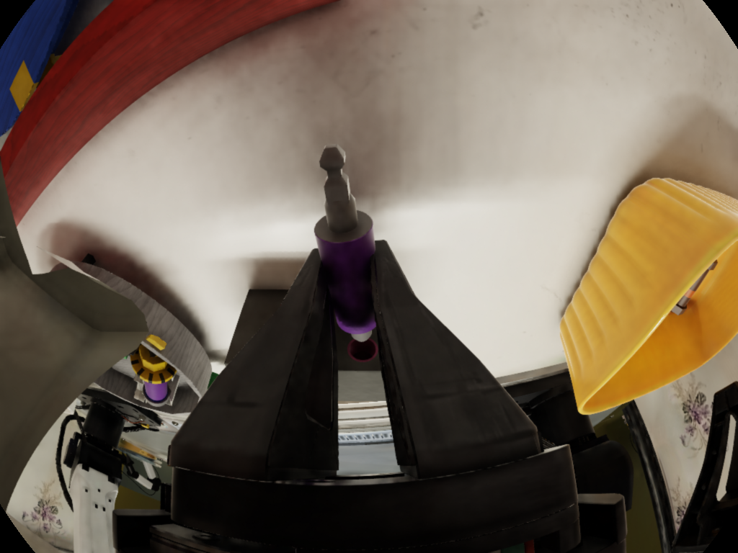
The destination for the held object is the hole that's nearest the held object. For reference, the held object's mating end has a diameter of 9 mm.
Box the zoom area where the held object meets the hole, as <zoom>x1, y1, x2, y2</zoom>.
<zoom>320, 280, 430, 390</zoom>
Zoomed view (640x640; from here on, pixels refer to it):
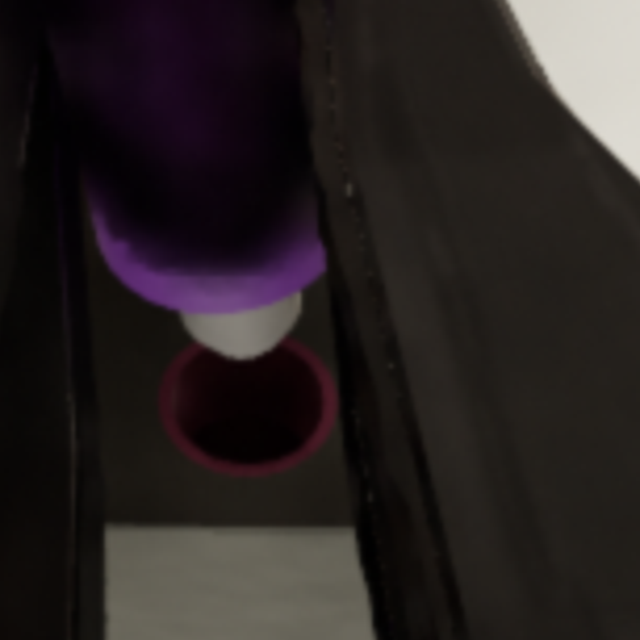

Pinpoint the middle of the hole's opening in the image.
(247, 400)

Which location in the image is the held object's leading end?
(244, 325)

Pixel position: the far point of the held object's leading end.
(245, 285)

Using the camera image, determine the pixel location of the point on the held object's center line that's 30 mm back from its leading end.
(196, 50)

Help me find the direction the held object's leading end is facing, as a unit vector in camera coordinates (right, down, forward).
[0.08, 0.72, 0.69]

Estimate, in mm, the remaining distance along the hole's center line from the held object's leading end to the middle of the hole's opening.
6 mm

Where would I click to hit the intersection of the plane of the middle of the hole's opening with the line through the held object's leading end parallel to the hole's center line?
(243, 370)

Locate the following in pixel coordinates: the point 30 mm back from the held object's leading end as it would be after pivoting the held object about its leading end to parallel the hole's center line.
(251, 42)

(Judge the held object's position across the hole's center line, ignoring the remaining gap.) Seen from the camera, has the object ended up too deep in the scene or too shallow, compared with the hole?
Too deep

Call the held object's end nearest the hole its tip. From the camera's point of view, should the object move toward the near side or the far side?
Toward the near side.

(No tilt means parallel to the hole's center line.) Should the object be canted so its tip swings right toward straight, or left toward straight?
Left
